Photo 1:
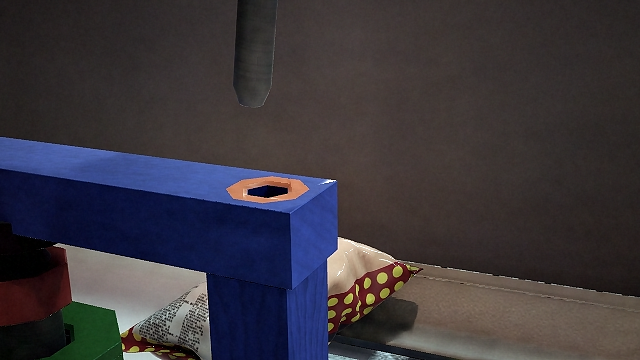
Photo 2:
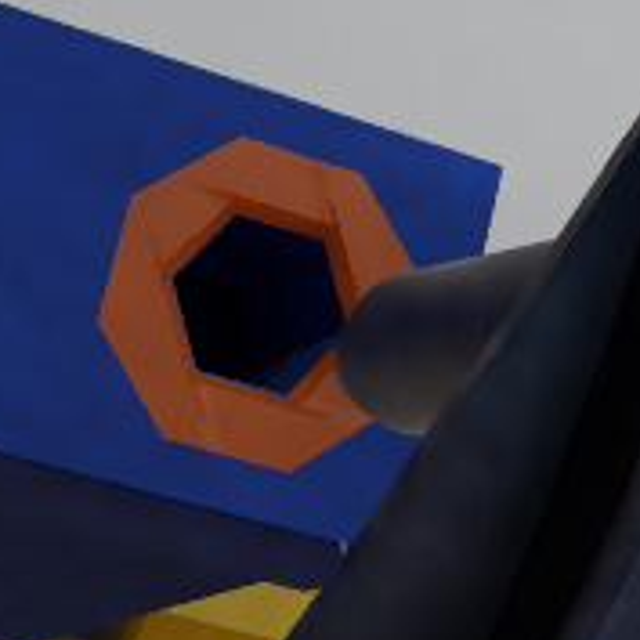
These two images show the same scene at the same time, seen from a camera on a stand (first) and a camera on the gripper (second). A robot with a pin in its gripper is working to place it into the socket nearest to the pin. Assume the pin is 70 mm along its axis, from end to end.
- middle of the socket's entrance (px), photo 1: (267, 189)
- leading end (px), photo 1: (250, 104)
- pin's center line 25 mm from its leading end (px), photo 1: (257, 8)
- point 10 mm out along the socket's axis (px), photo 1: (266, 155)
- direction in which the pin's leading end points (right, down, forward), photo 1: [-0.10, 0.92, 0.38]
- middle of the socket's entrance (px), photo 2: (265, 303)
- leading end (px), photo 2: (378, 360)
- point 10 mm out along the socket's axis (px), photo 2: (313, 279)
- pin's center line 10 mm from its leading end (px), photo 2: (457, 346)
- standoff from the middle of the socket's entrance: 26.1 mm
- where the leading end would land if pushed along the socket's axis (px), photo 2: (244, 416)
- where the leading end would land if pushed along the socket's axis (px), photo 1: (254, 197)
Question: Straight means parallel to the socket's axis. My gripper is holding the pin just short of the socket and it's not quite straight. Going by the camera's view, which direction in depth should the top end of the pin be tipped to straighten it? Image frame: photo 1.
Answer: Away from the camera
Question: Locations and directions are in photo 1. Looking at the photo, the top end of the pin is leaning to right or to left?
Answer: right
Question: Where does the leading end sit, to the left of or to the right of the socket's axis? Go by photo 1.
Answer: left
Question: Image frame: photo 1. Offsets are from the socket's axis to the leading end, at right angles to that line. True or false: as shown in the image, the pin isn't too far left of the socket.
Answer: False
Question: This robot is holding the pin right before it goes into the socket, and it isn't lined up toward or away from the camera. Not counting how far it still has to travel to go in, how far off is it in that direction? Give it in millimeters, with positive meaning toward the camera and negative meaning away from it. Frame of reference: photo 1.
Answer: +7.2 mm
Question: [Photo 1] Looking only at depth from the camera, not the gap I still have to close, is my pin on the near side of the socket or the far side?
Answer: It's on the near side.
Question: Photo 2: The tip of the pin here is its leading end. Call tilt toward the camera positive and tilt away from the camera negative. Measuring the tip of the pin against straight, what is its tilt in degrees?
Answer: +5°
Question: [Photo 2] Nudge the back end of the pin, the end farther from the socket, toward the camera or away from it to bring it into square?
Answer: Toward the camera
